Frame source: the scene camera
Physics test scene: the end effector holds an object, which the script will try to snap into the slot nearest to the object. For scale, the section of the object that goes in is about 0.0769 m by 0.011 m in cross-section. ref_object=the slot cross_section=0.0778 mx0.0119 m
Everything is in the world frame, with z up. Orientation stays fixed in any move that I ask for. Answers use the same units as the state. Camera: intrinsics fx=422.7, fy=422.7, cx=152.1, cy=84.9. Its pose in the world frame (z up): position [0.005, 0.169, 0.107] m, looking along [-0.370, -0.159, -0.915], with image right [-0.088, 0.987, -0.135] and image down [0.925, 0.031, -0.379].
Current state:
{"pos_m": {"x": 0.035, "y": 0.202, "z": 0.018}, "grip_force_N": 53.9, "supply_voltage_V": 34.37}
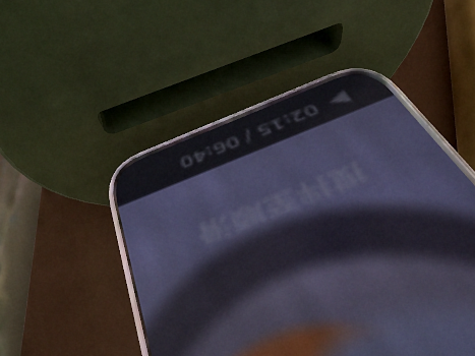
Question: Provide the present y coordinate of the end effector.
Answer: 0.202

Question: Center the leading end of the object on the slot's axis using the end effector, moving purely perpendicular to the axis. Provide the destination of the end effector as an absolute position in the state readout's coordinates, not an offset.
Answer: {"x": 0.035, "y": 0.205, "z": 0.016}
